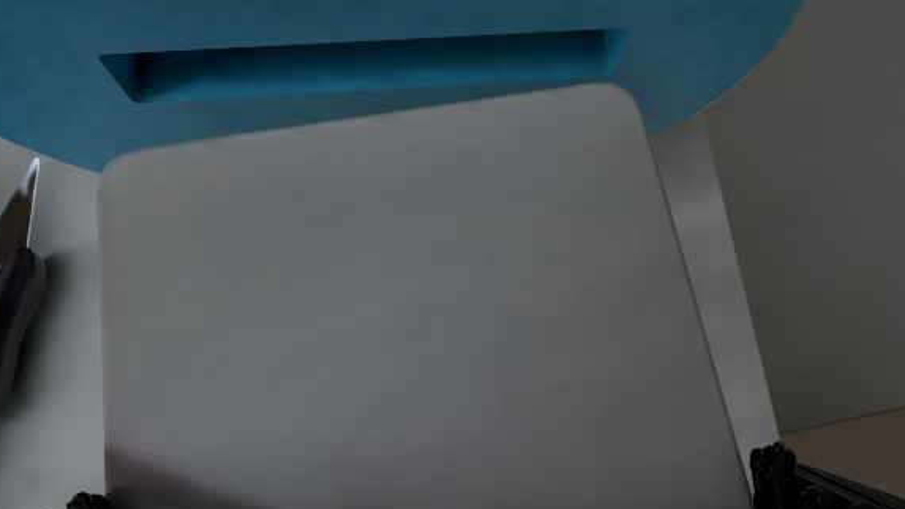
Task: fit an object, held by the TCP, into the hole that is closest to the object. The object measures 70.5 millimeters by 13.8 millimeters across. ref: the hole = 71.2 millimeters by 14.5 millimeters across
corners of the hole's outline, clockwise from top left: [95, 54], [632, 27], [611, 75], [134, 103]
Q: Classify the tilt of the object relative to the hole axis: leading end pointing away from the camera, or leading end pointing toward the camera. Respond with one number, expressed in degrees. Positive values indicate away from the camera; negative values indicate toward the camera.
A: 1
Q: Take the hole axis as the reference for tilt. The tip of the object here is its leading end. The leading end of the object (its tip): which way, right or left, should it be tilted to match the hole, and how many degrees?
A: Right, 5°
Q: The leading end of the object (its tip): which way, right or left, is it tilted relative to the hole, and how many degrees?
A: Left, 5°
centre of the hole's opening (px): [379, 66]
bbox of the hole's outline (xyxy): [95, 27, 632, 103]
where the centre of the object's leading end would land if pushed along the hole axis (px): [377, 65]
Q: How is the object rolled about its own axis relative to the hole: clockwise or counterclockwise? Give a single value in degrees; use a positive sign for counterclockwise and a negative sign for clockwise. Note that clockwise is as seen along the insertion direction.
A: 0
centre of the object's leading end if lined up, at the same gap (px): [383, 132]
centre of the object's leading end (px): [381, 131]
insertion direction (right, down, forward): [-0.12, -0.93, 0.34]
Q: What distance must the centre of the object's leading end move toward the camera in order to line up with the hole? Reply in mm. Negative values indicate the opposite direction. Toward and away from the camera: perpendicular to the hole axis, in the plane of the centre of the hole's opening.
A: -0.3
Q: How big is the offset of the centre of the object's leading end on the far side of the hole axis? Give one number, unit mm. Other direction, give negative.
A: -0.3
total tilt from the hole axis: 5 degrees
